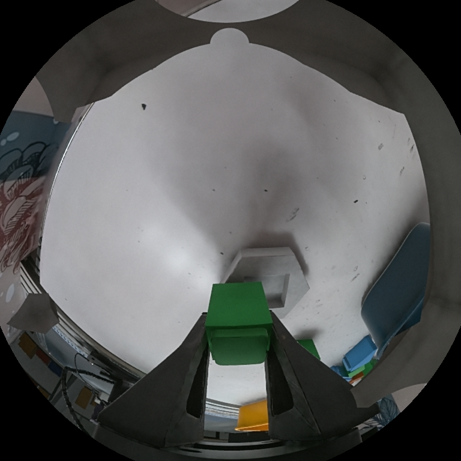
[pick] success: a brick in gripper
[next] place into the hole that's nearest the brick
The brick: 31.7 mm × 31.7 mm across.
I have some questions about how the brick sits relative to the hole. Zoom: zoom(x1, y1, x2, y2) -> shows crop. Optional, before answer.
zoom(130, 240, 310, 420)
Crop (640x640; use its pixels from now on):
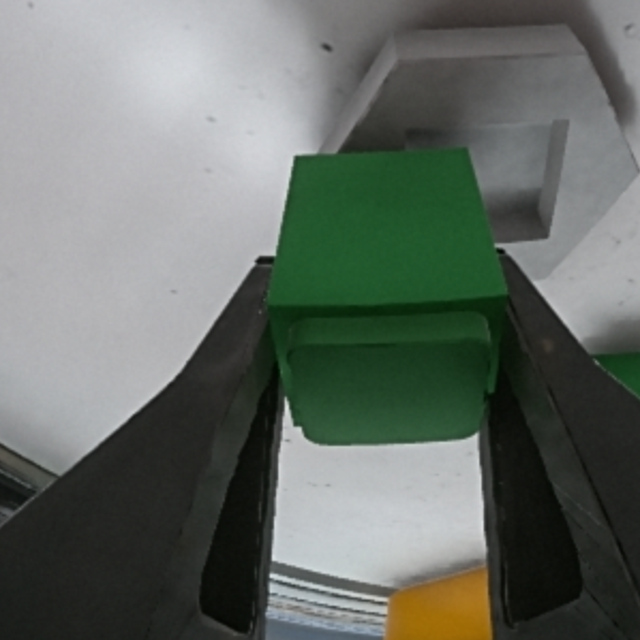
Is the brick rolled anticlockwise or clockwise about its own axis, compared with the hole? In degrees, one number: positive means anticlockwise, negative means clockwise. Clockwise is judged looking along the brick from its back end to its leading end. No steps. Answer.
1
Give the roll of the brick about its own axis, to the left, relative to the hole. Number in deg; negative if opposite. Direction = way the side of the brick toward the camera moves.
1
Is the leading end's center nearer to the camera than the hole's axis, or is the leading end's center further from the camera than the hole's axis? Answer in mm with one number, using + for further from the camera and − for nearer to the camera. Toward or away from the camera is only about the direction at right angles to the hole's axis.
-4.7
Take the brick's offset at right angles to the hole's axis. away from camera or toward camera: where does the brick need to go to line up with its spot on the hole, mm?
away from camera, 4.7 mm
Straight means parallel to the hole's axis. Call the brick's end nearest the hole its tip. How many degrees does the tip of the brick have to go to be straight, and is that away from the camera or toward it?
3°, toward the camera
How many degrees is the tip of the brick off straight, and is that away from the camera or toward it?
3°, away from the camera
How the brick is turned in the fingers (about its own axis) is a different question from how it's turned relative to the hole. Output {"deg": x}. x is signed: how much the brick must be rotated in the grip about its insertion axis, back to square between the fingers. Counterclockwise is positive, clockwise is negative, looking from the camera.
{"deg": -2}
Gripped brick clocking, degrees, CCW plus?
+2°
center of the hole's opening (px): [483, 189]
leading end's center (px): [383, 219]
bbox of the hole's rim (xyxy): [403, 118, 570, 249]
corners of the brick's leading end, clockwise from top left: [293, 154], [468, 146], [462, 271], [309, 278]
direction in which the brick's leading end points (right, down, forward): [0.01, -0.26, 0.97]
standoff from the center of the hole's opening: 9.1 mm
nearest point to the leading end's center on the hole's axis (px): [491, 218]
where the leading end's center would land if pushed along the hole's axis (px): [382, 190]
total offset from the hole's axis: 21.2 mm
